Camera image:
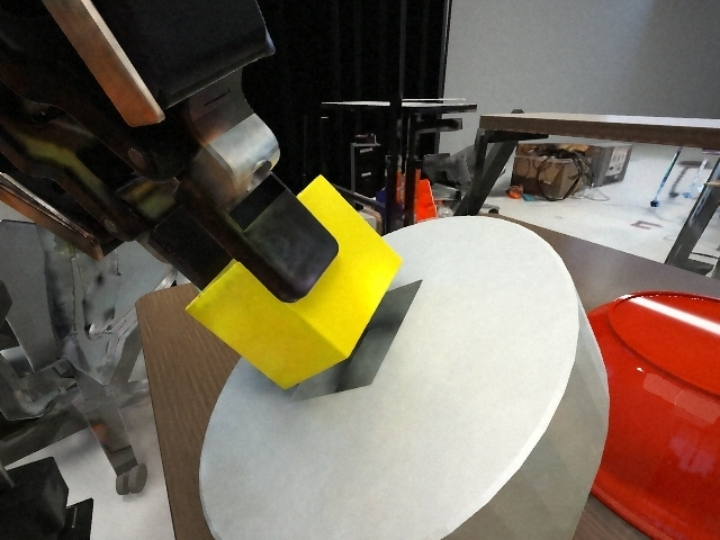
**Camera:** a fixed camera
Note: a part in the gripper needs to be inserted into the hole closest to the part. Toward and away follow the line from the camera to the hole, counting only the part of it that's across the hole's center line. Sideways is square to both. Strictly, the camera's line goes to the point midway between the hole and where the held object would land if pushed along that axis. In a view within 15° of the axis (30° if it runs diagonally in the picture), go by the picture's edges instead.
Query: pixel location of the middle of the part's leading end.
(346, 323)
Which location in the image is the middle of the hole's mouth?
(358, 338)
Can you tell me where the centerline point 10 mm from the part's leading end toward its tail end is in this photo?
(323, 302)
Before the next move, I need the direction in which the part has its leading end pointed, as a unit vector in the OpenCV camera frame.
[0.67, 0.68, 0.29]
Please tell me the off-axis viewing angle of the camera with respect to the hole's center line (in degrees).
56°
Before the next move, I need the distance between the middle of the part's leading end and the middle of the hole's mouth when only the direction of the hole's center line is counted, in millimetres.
6 mm
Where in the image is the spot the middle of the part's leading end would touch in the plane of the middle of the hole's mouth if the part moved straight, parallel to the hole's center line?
(356, 336)
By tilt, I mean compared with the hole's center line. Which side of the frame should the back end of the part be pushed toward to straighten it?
Right
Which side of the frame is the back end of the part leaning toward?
Left
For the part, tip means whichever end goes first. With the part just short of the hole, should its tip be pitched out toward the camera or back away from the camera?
Back away from the camera
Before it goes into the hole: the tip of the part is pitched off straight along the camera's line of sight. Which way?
Toward the lens
